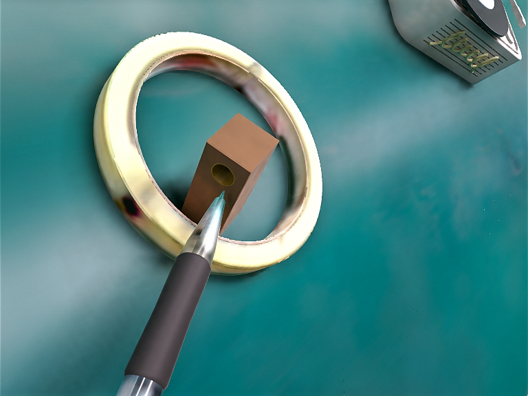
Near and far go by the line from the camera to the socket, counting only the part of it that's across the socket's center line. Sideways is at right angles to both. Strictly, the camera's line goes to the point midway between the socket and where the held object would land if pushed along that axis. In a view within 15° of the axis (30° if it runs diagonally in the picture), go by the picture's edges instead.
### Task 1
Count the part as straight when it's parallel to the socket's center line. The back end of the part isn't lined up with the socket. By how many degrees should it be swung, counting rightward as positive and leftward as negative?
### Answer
-15°
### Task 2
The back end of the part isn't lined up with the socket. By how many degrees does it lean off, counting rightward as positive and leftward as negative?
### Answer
+15°
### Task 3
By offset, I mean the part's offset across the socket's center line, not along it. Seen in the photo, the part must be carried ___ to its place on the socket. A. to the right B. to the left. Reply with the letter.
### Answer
B
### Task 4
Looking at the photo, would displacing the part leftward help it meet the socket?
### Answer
Yes
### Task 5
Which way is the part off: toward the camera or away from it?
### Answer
Away from the camera, 1.7 mm.
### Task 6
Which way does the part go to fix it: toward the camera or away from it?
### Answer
Toward the camera, 1.7 mm.
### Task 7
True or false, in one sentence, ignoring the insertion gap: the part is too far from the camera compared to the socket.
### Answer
True, it is too far from the camera.
